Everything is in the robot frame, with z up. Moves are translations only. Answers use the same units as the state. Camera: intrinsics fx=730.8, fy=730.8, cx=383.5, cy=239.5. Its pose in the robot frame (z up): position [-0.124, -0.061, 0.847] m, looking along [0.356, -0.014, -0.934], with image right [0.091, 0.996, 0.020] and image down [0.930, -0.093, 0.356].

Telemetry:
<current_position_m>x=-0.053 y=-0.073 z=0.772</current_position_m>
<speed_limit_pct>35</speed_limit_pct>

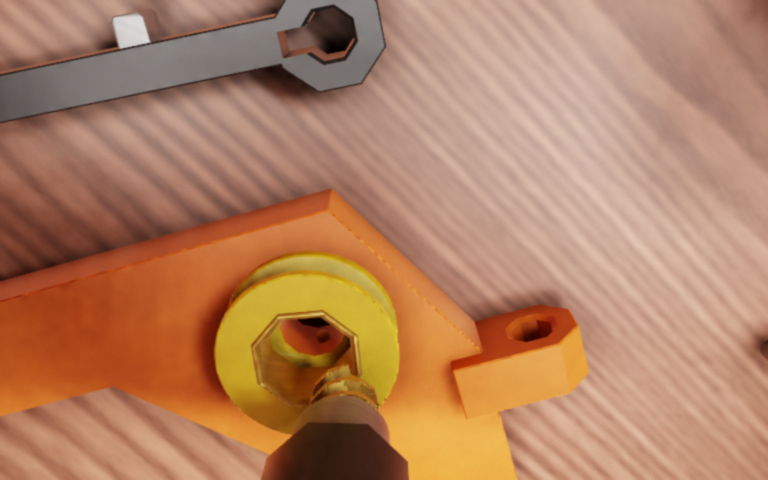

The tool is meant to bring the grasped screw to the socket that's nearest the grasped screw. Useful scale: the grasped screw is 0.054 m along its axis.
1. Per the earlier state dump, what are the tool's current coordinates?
x=-0.053 y=-0.073 z=0.772

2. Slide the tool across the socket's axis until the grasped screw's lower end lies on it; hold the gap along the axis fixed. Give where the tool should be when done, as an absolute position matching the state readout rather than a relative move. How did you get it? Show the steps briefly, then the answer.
Now at x=-0.053 y=-0.073 z=0.772
Move by x=-0.006 y=-0.006 z=0.000
x: -0.053 - 0.006 = -0.059
y: -0.073 - 0.006 = -0.079
z: 0.772 + 0.000 = 0.772
Final answer: x=-0.059 y=-0.079 z=0.772

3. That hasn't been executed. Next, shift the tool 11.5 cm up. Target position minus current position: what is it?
x=0.000 y=0.000 z=0.115
